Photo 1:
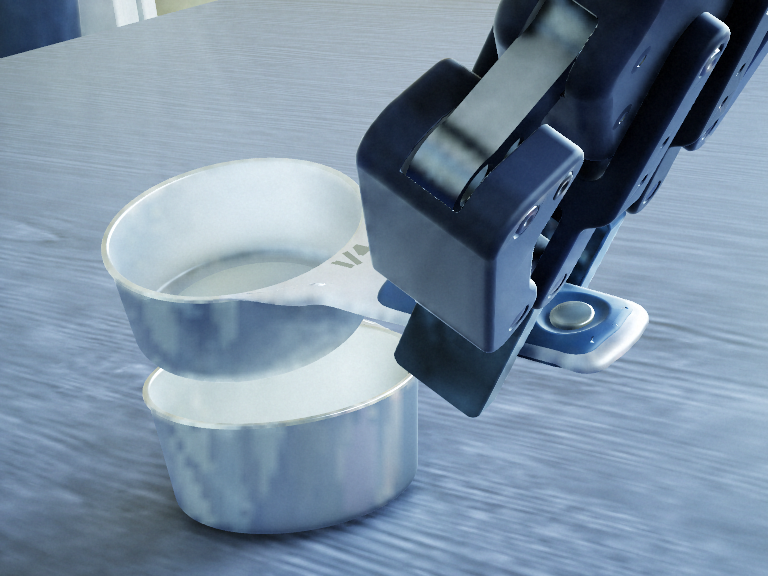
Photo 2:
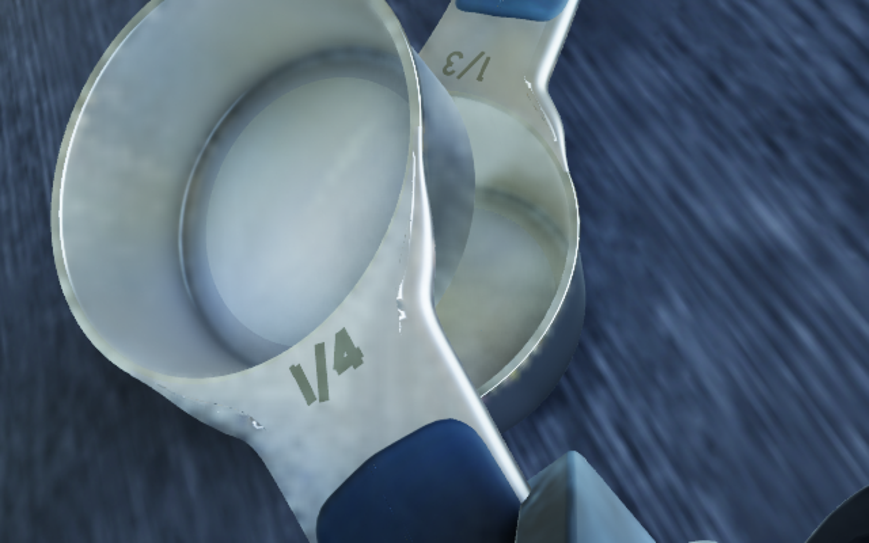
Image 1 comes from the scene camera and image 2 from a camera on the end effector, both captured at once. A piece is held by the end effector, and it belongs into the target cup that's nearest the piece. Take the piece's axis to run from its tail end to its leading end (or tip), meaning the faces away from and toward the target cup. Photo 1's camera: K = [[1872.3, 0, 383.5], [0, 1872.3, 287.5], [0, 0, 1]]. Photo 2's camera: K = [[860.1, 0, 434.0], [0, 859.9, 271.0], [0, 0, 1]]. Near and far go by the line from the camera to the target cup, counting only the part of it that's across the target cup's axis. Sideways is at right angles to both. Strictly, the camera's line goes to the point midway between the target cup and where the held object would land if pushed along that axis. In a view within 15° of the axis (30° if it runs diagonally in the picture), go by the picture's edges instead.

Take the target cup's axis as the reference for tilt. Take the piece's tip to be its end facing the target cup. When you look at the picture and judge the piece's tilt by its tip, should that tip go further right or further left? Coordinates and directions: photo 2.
The tip should go further left.

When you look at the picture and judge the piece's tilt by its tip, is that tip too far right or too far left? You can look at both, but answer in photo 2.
The tip is too far right.

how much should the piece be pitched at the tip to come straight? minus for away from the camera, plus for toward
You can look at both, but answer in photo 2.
+6.1°

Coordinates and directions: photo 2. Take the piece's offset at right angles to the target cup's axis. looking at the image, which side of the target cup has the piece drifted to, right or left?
left

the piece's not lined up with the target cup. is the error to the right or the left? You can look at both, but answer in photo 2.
to the left

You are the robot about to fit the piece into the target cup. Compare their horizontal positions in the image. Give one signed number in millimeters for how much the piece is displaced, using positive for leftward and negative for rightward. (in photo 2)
+4.6 mm
